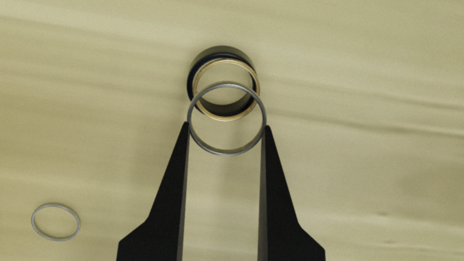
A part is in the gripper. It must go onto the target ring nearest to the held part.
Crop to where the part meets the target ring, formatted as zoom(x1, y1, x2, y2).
zoom(120, 10, 310, 200)
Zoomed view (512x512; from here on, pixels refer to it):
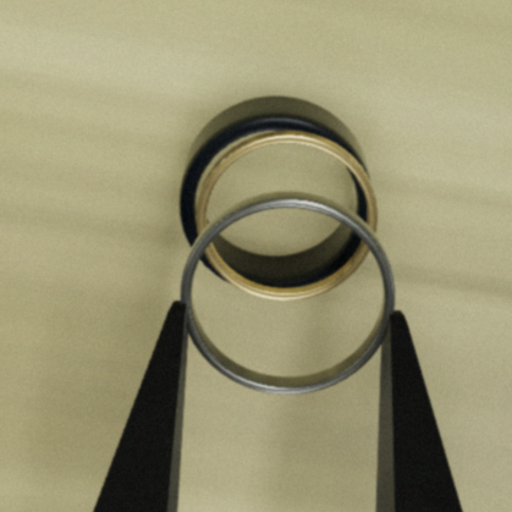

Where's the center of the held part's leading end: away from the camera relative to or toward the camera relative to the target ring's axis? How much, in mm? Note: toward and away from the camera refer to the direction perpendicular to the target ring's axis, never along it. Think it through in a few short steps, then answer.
Leading end at (287, 290), target ring at (287, 221)
Gap along the axis ≈ 22.9 mm
Pushed straight on, it lands at (283, 199)
Its miss has a component of 22.1 px toward the camera
Scale that way ≈ 7.88 px/mm
Offset = 22.1 / 7.88 = 2.8 mm
Final answer: toward, 2.8 mm

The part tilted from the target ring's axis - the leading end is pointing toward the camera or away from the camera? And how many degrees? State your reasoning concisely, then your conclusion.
If it were straight, the part would be seen about 28° from end-on
It's seen about 23° from end-on
Its tail end leans 28 - 23 = 5° toward the camera, so its leading end points away from the camera
Final answer: away, 5 degrees
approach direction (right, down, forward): [-0.03, -0.49, 0.87]
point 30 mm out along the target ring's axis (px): (294, 351)
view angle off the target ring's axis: 24 degrees
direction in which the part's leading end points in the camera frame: [-0.01, -0.42, 0.91]
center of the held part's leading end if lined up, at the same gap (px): (292, 315)
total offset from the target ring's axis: 2.8 mm
